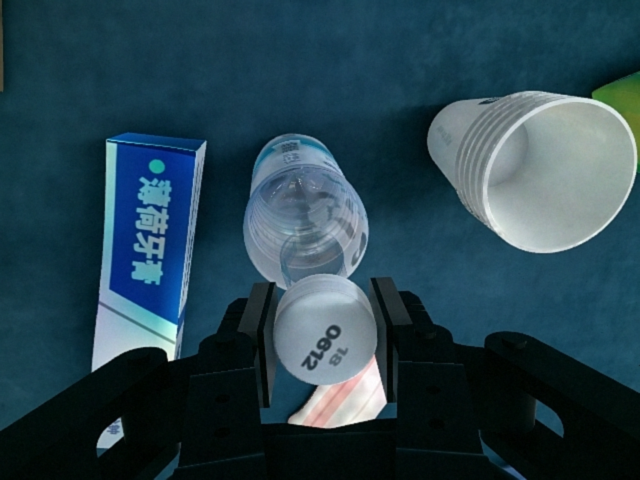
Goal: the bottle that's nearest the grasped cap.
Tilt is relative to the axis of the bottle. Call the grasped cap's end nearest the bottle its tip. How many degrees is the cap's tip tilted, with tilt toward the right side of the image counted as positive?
4°
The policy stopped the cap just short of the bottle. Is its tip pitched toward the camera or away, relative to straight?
Its tip is pitched away from the camera.
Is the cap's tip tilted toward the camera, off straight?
No.
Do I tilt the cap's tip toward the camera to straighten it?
Yes.
